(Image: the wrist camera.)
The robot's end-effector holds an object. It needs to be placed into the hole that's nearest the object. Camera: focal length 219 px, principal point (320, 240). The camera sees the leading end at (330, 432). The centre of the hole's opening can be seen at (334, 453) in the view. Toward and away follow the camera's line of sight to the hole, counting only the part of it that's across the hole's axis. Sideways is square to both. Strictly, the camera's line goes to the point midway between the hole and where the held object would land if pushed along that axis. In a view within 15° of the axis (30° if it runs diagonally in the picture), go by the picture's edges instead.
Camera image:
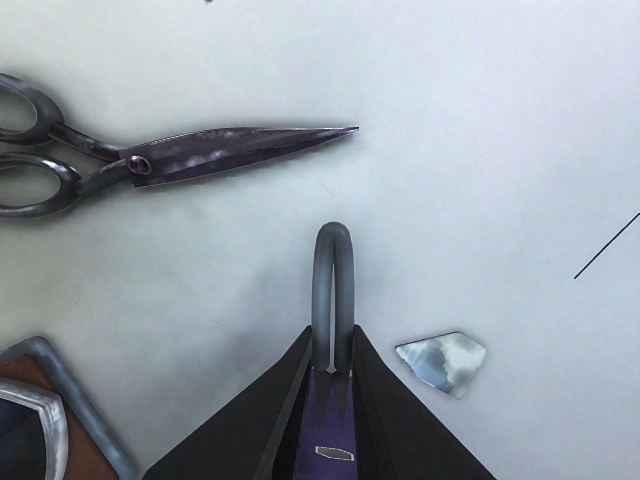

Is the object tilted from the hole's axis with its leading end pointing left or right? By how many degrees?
14 deg right
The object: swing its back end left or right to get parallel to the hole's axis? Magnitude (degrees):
14 deg right
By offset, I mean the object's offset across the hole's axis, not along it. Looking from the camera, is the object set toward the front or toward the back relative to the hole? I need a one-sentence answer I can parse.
It is set toward the back.
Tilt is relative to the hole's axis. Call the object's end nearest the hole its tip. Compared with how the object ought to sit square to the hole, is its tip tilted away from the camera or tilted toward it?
Away from the camera
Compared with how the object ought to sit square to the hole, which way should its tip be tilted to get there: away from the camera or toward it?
Toward it
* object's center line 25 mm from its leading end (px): (331, 392)
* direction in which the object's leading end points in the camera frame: [0.00, 0.98, 0.21]
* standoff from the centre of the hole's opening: 5 mm
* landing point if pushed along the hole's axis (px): (328, 438)
